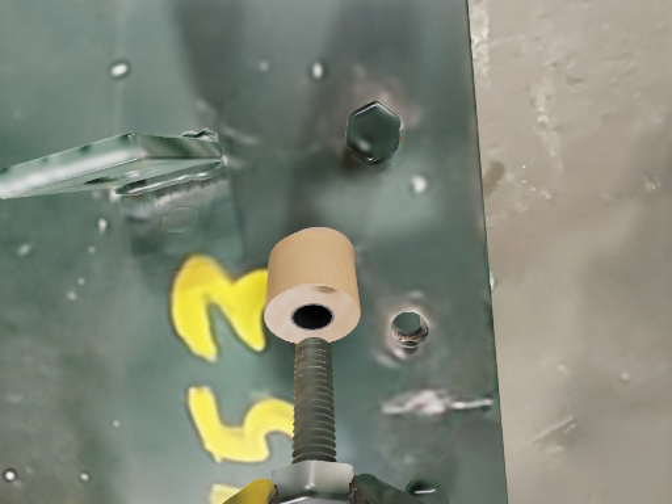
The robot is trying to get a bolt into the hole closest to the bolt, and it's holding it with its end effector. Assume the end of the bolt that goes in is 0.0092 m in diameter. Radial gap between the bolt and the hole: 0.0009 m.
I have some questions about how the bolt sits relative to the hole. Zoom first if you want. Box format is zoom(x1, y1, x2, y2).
zoom(210, 234, 480, 504)
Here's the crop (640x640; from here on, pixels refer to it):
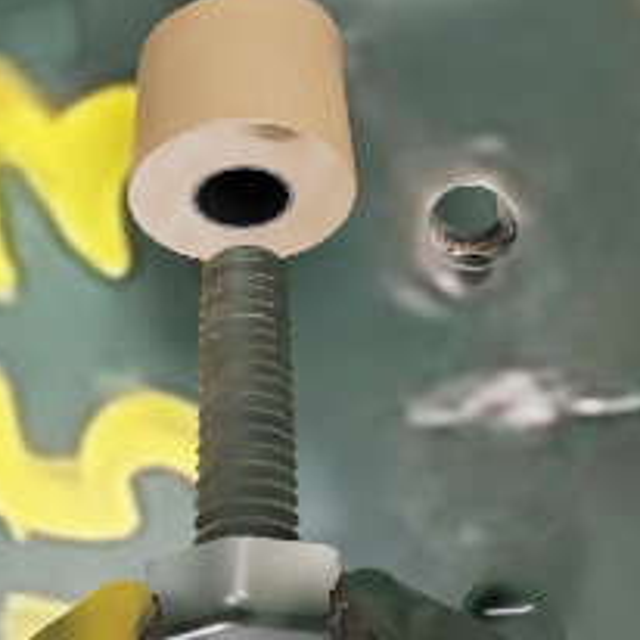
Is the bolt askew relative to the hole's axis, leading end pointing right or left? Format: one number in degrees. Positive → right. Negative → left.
+1
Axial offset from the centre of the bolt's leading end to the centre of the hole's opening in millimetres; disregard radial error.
11.5 mm
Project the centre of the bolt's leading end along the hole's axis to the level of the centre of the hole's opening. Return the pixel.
[243, 181]
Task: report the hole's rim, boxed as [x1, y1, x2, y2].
[195, 168, 289, 226]
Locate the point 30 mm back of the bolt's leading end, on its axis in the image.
[247, 572]
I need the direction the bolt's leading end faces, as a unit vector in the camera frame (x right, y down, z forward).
[-0.05, -0.69, 0.72]
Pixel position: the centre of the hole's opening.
[242, 198]
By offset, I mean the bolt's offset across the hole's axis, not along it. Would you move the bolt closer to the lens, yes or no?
No
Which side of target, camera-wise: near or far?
Near.
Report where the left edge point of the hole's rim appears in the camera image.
[195, 199]
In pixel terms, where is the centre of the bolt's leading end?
[244, 266]
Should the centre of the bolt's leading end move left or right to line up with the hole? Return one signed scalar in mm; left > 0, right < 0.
+0.1
